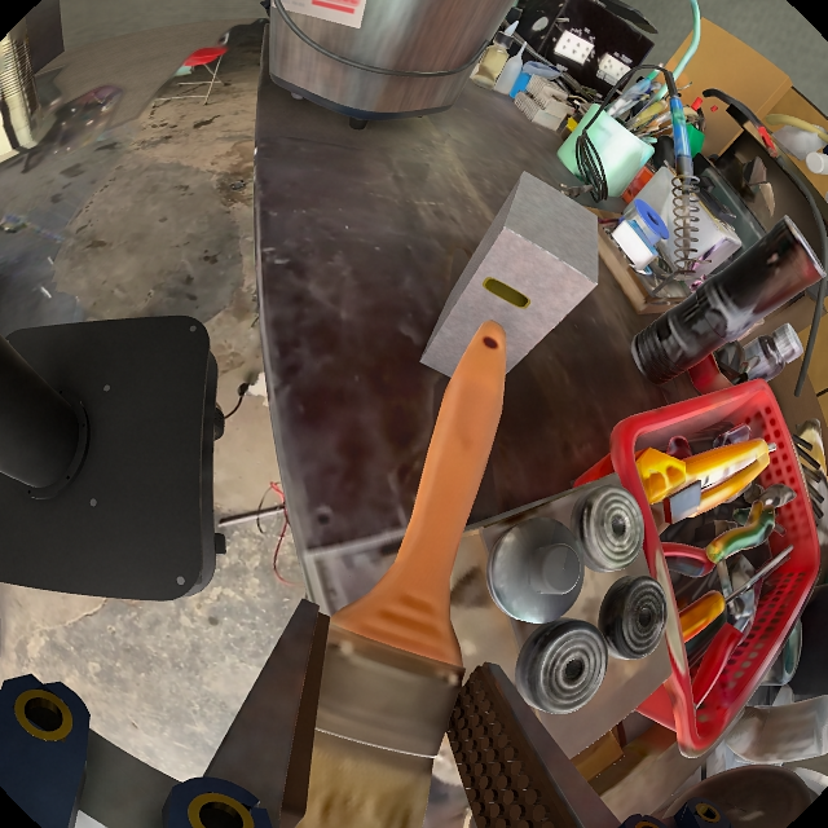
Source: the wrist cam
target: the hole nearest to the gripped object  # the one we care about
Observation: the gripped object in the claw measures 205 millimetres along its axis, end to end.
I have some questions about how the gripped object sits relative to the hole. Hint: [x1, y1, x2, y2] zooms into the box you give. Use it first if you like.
[330, 220, 630, 520]
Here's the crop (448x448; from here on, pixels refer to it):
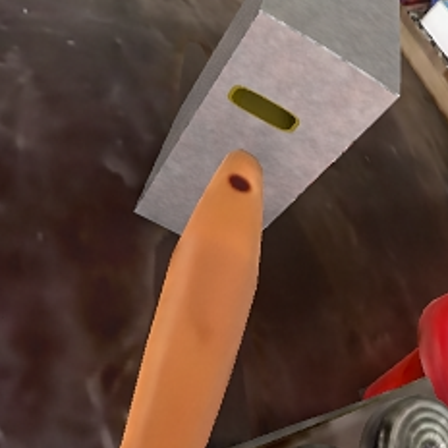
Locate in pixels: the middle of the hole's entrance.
[263, 109]
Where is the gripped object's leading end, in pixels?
[245, 155]
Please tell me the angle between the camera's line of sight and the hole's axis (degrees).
41
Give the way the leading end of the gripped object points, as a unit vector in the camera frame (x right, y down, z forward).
[0.30, -0.75, 0.58]
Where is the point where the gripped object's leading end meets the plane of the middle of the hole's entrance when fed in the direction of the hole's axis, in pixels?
[258, 114]
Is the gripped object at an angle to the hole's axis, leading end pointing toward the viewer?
No
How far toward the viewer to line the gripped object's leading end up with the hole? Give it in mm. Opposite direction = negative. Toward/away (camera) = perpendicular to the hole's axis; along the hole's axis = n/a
2.7
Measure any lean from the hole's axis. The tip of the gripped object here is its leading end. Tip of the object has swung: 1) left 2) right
1
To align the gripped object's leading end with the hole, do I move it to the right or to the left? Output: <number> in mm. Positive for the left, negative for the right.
-1.1
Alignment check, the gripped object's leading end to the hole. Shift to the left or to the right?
Right
